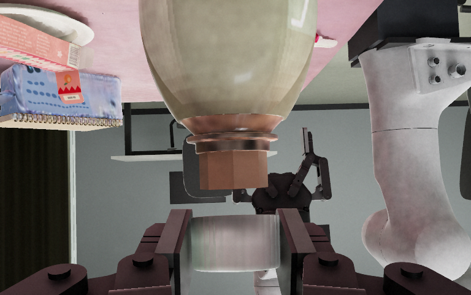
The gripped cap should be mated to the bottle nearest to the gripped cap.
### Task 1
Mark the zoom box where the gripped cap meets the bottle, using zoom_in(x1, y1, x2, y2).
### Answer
zoom_in(180, 150, 310, 280)
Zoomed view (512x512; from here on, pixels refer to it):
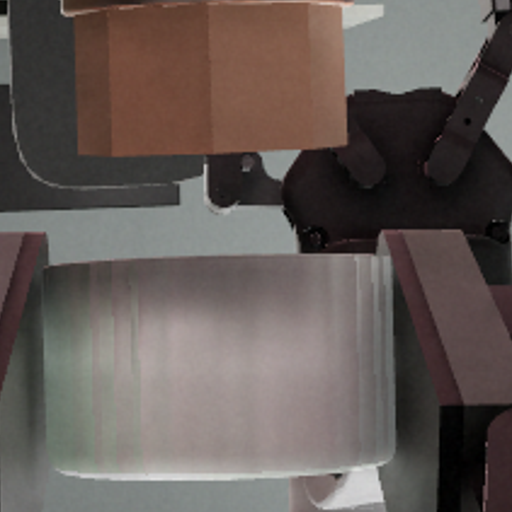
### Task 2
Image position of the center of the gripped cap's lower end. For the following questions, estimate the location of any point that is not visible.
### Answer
(217, 262)
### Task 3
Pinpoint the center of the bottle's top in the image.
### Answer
(213, 150)
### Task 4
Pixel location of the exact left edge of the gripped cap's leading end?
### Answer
(42, 267)
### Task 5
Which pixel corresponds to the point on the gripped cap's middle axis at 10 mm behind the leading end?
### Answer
(221, 386)
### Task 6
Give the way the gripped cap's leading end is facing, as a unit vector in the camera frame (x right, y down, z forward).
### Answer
[-0.03, -0.98, 0.19]
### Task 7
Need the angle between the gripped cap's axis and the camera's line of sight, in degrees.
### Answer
88
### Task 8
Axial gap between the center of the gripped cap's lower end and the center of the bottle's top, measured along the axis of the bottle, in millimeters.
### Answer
9 mm
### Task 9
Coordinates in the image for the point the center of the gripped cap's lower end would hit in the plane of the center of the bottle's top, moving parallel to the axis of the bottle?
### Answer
(214, 153)
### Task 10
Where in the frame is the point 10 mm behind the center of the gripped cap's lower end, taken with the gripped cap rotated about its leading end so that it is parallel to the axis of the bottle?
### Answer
(221, 385)
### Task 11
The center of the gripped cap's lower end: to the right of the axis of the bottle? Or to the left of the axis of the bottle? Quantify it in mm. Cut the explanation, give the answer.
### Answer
0 mm
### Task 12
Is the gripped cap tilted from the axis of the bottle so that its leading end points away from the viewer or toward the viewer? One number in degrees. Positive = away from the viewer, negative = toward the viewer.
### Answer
7
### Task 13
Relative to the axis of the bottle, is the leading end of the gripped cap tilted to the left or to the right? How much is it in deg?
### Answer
0°
